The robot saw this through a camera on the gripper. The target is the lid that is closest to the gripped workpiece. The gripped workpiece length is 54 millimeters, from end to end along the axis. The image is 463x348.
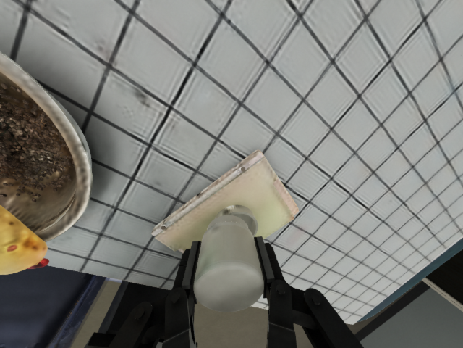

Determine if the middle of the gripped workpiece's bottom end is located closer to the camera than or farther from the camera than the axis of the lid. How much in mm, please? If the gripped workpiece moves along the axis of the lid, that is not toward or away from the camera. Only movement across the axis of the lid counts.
5.1 mm closer
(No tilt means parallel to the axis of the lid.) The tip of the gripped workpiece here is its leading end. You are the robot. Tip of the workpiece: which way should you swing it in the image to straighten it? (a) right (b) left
b
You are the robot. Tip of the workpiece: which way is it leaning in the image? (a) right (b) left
a
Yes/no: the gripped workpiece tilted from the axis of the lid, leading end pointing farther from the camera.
yes
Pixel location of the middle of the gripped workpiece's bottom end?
[227, 232]
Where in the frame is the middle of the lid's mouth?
[236, 230]
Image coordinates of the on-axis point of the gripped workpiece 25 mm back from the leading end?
[228, 254]
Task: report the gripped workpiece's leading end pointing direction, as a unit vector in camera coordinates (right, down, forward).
[-0.04, -0.35, 0.93]
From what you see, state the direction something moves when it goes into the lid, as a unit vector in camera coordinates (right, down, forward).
[-0.17, -0.37, 0.91]
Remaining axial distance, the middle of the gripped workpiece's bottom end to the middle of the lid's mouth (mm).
4.8 mm
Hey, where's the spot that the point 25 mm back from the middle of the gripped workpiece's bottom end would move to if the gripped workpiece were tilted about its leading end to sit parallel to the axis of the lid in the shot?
[232, 254]
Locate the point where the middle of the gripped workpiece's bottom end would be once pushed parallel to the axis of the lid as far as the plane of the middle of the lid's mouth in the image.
[227, 229]
